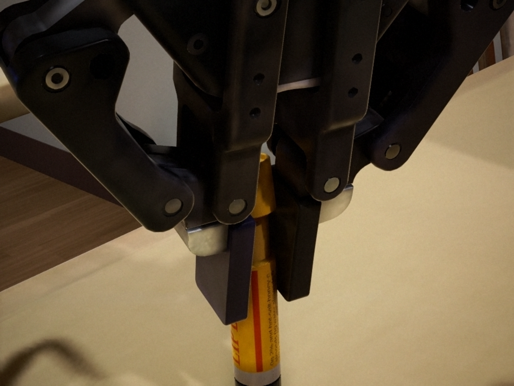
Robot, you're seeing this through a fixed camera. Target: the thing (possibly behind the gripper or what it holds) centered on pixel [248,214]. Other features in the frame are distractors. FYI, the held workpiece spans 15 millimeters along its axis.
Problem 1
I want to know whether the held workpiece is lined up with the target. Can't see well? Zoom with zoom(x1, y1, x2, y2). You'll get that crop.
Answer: zoom(200, 180, 300, 280)
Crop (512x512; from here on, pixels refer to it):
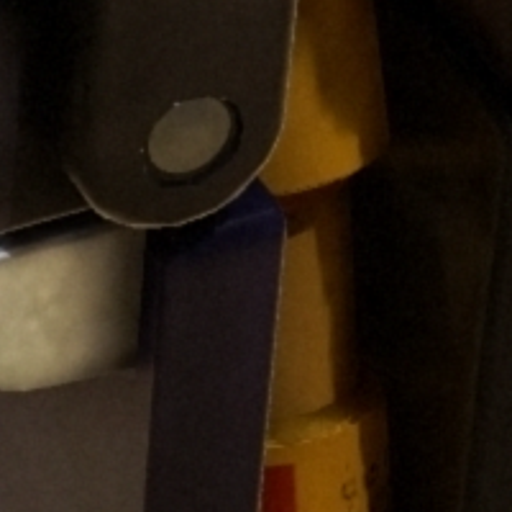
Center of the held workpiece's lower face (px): [254, 159]
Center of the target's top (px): [246, 174]
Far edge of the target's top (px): [243, 131]
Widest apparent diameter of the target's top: 202 px
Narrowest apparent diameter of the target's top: 87 px
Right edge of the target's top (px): [348, 168]
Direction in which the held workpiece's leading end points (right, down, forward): [0.12, 0.95, 0.28]
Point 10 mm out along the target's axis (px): [236, 12]
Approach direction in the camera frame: [0.05, 0.91, 0.41]
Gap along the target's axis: 2 mm
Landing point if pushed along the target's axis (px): [257, 198]

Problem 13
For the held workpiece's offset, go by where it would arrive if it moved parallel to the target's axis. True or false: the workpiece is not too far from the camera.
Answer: True

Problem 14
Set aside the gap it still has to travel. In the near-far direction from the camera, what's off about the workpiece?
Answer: It's too near the camera.

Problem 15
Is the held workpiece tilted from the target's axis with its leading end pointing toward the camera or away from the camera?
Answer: Toward

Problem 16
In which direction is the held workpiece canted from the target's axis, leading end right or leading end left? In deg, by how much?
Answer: 4.0 degrees right

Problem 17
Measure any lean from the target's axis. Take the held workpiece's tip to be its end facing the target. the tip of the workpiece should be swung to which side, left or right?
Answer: left
